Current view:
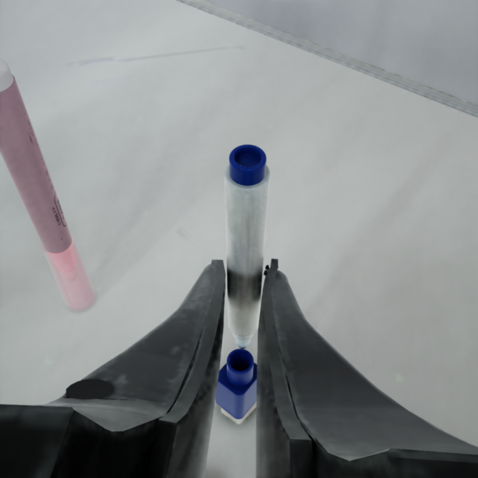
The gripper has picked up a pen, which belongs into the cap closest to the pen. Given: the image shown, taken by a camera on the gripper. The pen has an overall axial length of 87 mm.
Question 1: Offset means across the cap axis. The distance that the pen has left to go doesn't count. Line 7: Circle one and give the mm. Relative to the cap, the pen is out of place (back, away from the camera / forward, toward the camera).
Back, away from the camera, 3 mm
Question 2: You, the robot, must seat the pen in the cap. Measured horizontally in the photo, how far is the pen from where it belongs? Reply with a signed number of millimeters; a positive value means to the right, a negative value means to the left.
+1 mm
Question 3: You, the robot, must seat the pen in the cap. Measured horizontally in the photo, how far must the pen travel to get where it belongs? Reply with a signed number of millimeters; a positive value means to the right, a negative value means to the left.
-1 mm
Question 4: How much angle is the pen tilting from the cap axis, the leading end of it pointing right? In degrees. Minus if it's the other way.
0.3
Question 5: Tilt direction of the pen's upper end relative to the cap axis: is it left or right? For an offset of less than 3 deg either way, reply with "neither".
neither
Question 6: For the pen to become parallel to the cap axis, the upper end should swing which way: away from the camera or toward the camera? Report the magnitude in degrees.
away, 2.2 deg
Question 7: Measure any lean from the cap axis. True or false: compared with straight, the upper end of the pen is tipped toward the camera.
True
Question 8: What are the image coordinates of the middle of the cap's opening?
[240, 360]
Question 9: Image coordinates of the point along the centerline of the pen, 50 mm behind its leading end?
[245, 260]
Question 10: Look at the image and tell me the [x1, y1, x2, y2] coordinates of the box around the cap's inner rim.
[229, 350, 251, 370]
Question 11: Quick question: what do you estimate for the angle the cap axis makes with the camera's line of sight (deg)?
26.2 deg
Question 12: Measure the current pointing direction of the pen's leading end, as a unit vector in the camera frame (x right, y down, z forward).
[-0.01, 0.60, 0.80]
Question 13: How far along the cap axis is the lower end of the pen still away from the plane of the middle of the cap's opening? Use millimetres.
5 mm
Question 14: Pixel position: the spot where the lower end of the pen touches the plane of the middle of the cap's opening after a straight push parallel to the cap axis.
[242, 352]
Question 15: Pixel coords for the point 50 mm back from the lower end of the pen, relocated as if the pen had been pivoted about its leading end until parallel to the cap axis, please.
[246, 253]
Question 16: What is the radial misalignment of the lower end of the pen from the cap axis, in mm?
3 mm
